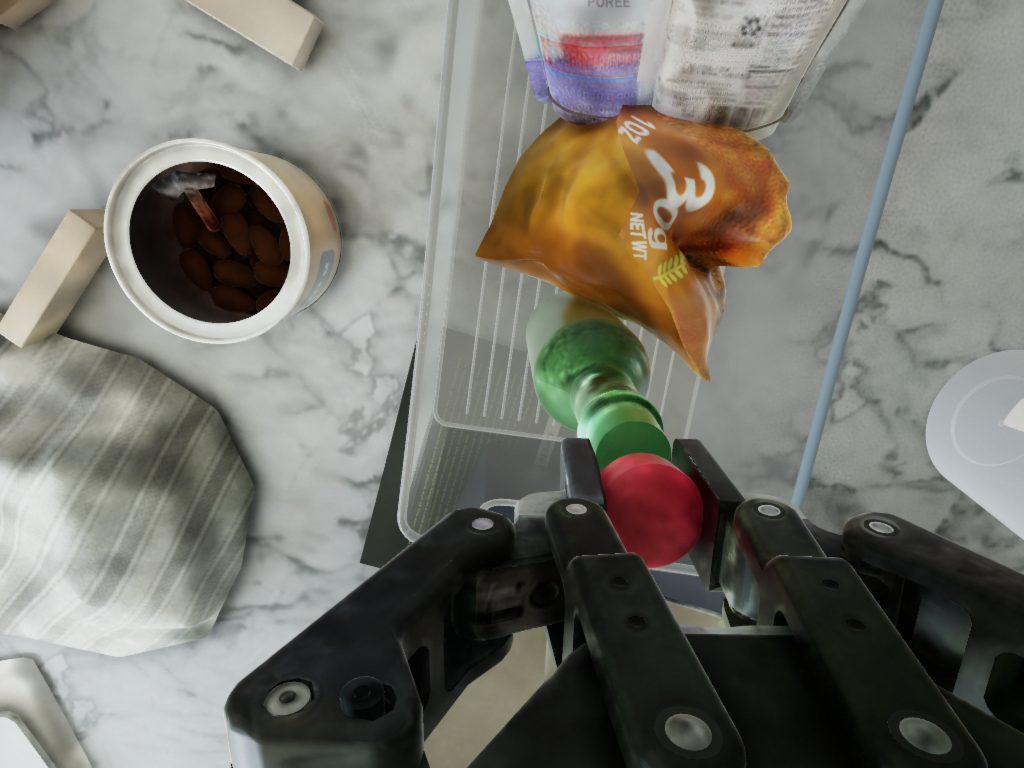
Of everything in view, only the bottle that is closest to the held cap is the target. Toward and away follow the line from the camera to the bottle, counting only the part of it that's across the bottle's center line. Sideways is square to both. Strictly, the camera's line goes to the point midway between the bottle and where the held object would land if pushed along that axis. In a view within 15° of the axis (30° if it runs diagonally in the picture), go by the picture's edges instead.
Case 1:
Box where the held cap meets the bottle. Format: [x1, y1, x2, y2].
[530, 380, 710, 560]
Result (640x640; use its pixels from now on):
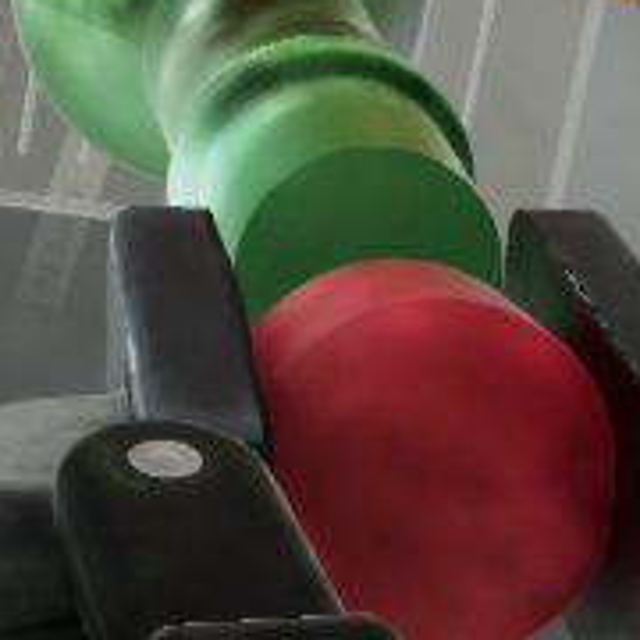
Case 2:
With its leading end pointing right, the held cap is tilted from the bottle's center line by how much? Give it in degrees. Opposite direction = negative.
-5
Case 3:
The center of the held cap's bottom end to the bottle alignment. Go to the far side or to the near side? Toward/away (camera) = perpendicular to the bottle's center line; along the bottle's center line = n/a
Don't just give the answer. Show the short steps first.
Leading end at [388, 430], bottle at [367, 276]
Gap along the axis ≈ 22.2 mm
Pushed straight on, it lands at [329, 303]
Its miss has a component of 8.5 px to the far side
Scale that way ≈ 11.94 px/mm
Offset = 8.5 / 11.94 = 0.7 mm
Answer: Near side
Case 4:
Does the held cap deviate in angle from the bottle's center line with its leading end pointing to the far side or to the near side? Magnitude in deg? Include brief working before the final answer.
If it were straight, the held cap would be seen about 28° from end-on
It's seen about 20° from end-on
Its tail end leans 28 - 20 = 8° to the near side, so its leading end points to the far side
Answer: 8° to the far side
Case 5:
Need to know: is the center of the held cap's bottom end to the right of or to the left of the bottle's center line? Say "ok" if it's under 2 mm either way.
Left
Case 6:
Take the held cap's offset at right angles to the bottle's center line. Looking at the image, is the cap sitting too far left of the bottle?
Yes
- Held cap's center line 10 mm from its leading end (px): [423, 474]
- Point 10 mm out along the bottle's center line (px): [394, 328]
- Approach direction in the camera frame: [-0.01, -0.27, 0.96]
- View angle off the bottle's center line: 25°
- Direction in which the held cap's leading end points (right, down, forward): [-0.03, -0.10, 0.99]
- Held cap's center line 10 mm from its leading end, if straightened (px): [420, 499]
